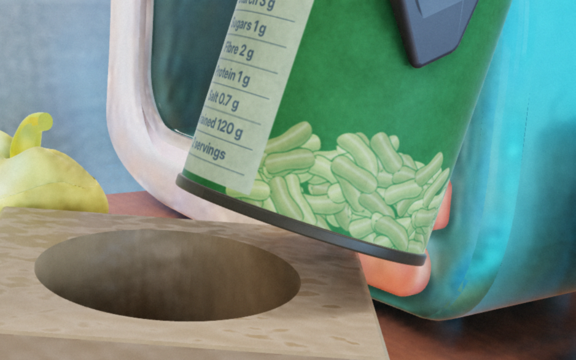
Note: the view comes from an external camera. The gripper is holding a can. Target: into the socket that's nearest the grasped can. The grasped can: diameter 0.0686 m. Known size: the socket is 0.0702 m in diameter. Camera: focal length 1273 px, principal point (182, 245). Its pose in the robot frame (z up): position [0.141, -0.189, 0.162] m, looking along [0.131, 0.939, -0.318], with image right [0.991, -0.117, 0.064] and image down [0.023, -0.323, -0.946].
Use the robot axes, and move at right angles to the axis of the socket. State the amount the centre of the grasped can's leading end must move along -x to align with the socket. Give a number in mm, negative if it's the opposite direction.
33.8

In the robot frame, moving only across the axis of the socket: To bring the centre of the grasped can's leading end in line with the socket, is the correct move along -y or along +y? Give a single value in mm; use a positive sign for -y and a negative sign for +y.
0.1

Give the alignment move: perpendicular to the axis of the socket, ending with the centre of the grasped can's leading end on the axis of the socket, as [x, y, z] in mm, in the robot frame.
[-33.8, -0.1, 0.0]

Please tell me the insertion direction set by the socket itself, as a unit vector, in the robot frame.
[0.00, 0.00, -1.00]

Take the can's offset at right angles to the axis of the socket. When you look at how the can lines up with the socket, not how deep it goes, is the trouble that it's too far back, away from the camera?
Yes

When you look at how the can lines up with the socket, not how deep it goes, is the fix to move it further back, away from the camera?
No

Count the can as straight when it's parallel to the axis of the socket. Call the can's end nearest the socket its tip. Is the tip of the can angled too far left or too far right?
Too far left

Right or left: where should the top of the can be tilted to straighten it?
left

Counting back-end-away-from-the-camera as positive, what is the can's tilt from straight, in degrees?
12.3 degrees
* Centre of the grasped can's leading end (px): (298, 223)
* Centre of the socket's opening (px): (167, 271)
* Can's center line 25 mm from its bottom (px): (328, 133)
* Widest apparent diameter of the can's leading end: 262 px
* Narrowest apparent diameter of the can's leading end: 19 px
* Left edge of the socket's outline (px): (36, 260)
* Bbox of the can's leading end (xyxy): [174, 182, 423, 266]
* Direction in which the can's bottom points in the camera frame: [-0.31, 0.94, 0.12]
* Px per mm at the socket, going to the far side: 1.3
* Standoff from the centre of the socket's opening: 14.1 mm
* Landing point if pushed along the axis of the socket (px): (293, 273)
